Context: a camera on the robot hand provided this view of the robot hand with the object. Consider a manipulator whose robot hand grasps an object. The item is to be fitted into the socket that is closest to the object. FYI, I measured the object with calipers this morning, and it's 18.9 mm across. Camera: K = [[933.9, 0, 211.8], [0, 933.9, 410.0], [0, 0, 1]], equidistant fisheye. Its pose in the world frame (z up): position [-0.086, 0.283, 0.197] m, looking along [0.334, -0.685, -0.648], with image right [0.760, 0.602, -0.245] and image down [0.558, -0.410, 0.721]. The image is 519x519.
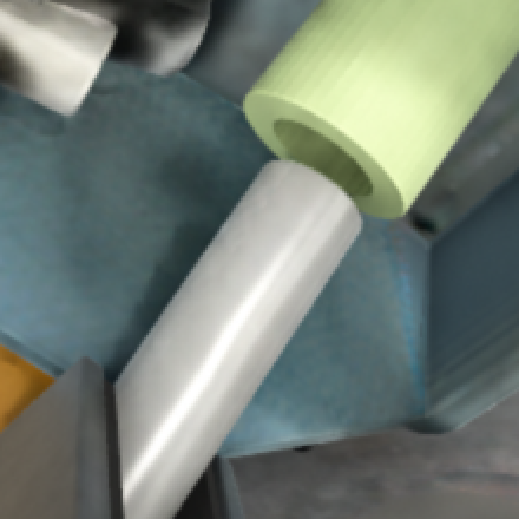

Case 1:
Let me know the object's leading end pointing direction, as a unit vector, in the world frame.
[0.00, 0.58, -0.82]
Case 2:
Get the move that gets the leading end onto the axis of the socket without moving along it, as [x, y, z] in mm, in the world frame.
[-2.8, 0.6, 0.5]
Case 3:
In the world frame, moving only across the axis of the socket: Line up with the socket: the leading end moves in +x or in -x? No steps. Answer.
-x
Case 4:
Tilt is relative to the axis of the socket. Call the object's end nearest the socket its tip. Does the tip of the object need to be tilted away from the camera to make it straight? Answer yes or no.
no
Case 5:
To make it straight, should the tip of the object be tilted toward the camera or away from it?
The tip should be tilted 6° toward the camera.
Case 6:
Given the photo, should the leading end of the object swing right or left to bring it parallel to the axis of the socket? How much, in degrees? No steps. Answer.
2 degrees right
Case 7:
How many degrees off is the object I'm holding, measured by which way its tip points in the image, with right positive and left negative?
-2°
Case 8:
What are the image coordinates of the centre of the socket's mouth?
(322,158)
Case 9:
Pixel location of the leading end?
(315,193)
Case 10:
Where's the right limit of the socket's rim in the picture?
(371,194)
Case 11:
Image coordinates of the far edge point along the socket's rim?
(312,172)
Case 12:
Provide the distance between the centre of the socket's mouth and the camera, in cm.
15.6 cm
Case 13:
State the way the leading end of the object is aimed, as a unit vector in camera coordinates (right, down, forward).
[0.54, -0.83, 0.13]
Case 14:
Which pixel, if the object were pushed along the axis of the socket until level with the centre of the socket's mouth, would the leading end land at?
(332,169)
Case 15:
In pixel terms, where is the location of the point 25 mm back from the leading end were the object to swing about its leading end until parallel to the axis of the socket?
(226,314)
